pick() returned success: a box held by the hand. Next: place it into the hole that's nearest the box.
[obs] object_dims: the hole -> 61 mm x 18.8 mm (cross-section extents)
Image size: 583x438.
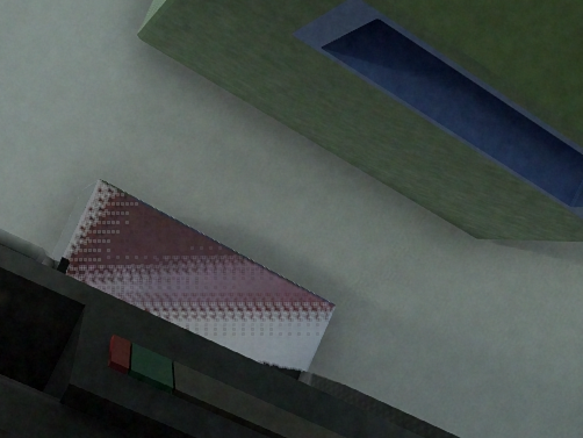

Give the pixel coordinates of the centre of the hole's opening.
[487, 125]
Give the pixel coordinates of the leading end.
[210, 246]
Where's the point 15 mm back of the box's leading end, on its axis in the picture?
[181, 309]
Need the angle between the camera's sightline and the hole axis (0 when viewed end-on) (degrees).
68°
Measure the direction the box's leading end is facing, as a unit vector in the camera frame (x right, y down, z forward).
[0.41, -0.91, 0.06]
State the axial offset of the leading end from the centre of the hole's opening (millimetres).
36 mm
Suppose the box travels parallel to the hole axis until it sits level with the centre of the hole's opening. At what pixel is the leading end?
[283, 95]
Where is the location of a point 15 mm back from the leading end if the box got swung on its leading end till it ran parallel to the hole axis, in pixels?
[179, 309]
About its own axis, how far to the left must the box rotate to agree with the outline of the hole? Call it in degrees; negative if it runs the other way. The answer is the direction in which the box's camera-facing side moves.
+1
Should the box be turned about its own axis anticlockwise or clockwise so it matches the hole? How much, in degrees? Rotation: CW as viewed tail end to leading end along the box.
anticlockwise, 1°
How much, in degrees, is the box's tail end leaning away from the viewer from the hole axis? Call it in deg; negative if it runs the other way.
-6
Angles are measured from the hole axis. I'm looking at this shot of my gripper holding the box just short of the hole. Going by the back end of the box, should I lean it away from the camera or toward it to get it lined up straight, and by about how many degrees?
Away from the camera, 6°
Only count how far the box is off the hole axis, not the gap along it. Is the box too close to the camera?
No.
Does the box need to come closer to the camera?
Yes.
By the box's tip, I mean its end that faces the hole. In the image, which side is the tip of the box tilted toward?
Left
